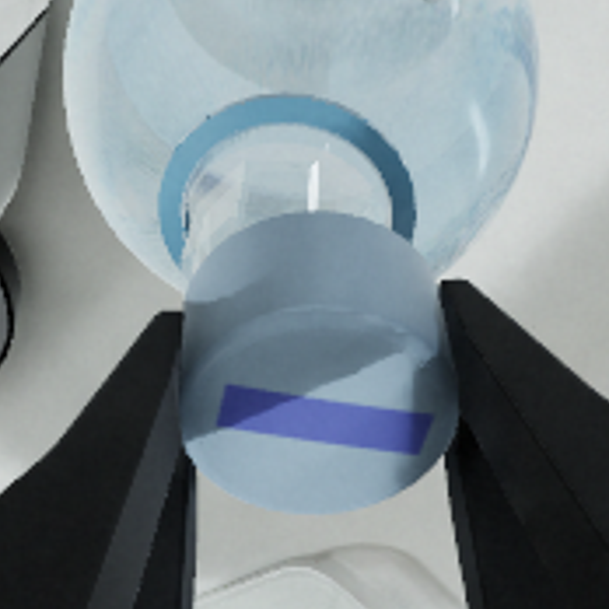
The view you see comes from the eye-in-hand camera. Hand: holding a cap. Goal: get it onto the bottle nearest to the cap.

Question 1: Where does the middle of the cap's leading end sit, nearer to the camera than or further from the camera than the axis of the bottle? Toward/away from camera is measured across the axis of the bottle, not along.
further
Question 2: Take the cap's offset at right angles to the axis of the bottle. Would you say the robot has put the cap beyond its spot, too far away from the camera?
Yes
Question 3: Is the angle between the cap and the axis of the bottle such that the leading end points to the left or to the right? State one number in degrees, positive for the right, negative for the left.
-4
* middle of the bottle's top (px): [277, 297]
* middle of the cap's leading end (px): [312, 321]
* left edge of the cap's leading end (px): [181, 315]
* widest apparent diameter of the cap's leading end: 259 px
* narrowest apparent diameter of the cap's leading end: 205 px
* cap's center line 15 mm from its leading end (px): [318, 409]
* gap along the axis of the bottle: 2.1 mm
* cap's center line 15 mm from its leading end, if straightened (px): [307, 406]
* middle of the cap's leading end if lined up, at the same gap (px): [276, 307]
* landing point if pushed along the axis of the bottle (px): [313, 311]
